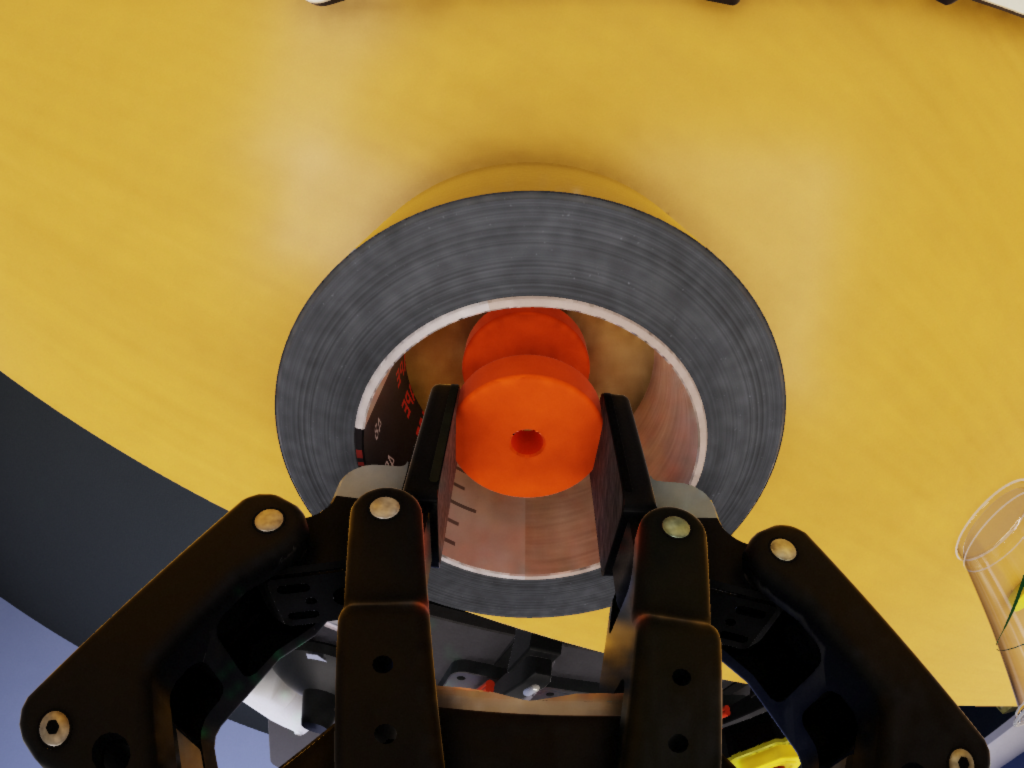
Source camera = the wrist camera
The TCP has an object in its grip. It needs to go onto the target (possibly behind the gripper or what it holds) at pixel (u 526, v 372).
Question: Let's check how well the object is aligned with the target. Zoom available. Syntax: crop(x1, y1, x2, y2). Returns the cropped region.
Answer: crop(380, 200, 660, 480)
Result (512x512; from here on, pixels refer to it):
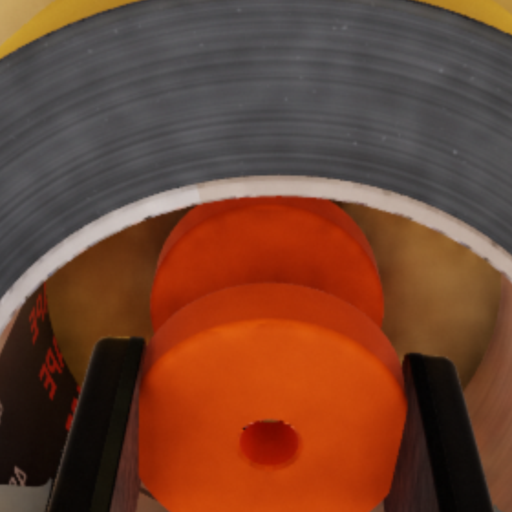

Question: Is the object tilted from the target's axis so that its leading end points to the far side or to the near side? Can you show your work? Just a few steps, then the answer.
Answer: If it were straight, the object would be seen about 34° from end-on
It's seen about 36° from end-on
Its rear end leans 36 - 34 = 2° to the far side, so its leading end points to the near side
=> near side

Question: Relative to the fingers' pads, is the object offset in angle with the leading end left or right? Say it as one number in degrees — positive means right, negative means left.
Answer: 0
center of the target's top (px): [267, 315]
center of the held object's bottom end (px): [269, 397]
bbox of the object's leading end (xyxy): [135, 279, 404, 498]
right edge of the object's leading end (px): [404, 397]
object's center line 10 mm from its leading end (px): [269, 445]
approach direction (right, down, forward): [0.02, -0.50, 0.86]
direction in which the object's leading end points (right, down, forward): [0.03, -0.54, 0.84]
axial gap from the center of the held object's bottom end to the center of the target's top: 22.5 mm
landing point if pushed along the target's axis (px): [269, 315]
